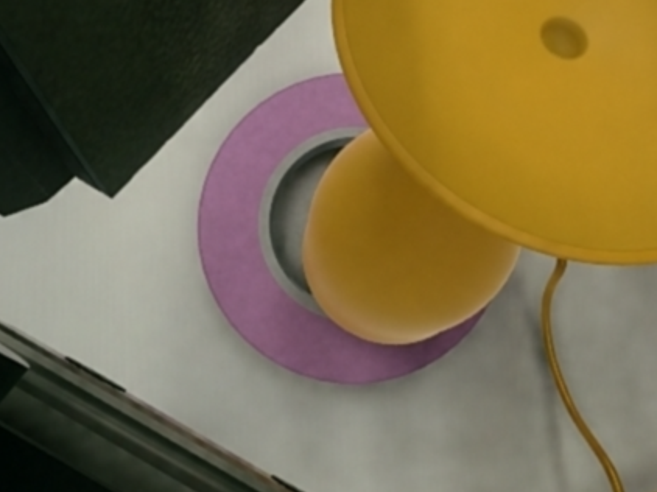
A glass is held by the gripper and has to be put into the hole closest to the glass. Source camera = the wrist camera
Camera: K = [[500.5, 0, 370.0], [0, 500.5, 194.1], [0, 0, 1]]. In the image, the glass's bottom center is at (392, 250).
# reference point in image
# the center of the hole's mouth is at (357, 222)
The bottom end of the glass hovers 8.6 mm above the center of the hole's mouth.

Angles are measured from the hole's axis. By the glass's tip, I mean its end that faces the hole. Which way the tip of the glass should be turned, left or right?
It should be turned to the right.
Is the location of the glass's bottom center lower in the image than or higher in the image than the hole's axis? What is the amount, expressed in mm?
13.8 mm lower
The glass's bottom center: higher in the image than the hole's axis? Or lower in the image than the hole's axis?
lower
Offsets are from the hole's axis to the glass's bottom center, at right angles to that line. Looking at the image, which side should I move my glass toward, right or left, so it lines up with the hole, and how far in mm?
Left, 15.6 mm
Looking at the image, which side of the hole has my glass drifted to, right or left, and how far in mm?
Right, 15.6 mm
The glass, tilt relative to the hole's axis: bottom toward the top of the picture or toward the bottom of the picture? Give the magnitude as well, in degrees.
11° down
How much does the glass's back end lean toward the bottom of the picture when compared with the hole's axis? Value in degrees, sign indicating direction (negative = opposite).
-11
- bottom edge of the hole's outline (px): (357, 311)
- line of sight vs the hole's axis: 6°
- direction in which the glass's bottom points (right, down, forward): [-0.13, 0.32, 0.94]
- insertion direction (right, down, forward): [-0.09, 0.13, 0.99]
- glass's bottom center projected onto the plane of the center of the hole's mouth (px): (390, 251)
